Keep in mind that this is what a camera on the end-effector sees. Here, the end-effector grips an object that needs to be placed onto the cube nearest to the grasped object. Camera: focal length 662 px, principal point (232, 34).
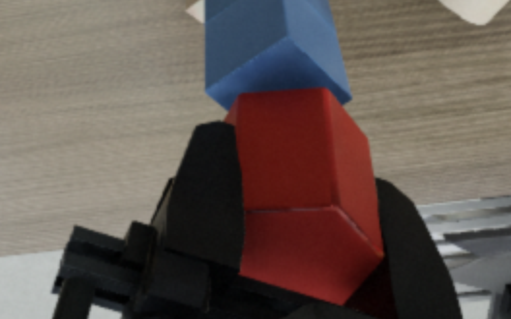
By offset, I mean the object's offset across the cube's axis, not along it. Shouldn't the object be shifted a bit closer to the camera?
Yes
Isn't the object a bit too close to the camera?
No
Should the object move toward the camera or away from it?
toward
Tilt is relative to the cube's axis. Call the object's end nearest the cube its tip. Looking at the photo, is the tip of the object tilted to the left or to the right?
To the right.
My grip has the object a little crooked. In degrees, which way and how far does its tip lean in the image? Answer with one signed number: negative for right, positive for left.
-5°
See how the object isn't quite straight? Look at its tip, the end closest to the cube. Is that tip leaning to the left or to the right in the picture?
Right
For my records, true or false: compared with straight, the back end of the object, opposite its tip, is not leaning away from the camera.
True
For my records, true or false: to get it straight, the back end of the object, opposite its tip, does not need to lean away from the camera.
False
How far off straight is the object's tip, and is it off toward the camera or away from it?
3°, away from the camera
